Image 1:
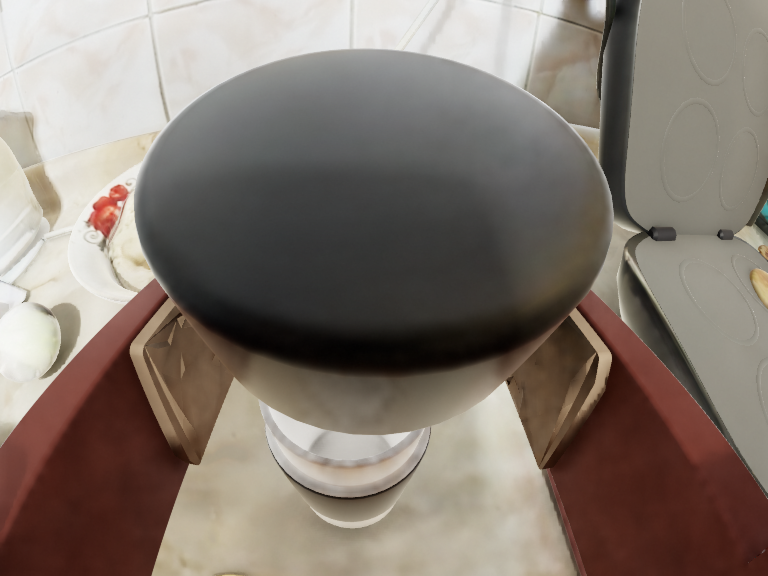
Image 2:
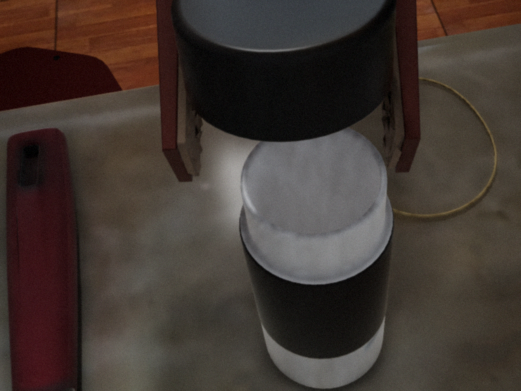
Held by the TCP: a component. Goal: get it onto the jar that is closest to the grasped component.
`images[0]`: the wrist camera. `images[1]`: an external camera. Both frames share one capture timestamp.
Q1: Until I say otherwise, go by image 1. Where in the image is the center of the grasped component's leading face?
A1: (371, 258)
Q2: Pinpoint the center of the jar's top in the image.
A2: (345, 379)
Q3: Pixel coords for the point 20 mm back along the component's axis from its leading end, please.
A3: (377, 139)
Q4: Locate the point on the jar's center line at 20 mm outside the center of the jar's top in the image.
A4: (342, 326)
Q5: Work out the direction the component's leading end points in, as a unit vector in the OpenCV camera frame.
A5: [-0.06, 0.56, 0.83]
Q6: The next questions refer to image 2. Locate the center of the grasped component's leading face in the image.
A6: (288, 75)
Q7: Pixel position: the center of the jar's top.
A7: (313, 175)
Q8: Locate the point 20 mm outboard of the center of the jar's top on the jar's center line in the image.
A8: (311, 130)
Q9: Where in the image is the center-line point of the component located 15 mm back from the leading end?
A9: (284, 21)
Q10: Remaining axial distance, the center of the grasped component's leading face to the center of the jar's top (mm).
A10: 38.7 mm
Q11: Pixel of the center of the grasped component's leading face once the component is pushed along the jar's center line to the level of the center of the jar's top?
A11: (295, 171)
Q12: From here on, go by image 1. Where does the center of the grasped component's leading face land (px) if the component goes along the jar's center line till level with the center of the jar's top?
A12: (366, 387)
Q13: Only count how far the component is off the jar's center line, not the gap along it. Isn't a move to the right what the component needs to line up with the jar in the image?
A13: No
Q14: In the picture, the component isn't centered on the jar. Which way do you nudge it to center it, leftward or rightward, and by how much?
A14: Leftward, 4.8 mm
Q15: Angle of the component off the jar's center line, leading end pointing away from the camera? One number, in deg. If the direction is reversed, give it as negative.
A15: 10
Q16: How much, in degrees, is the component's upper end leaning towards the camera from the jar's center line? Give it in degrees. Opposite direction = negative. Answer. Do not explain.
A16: 10
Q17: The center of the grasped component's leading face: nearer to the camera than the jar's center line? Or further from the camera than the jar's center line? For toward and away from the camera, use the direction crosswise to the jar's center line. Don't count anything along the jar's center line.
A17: nearer
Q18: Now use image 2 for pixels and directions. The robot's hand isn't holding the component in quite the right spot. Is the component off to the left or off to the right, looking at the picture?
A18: It's off to the left.
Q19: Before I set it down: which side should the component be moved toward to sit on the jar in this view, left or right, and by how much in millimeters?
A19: Right, 4.9 millimeters
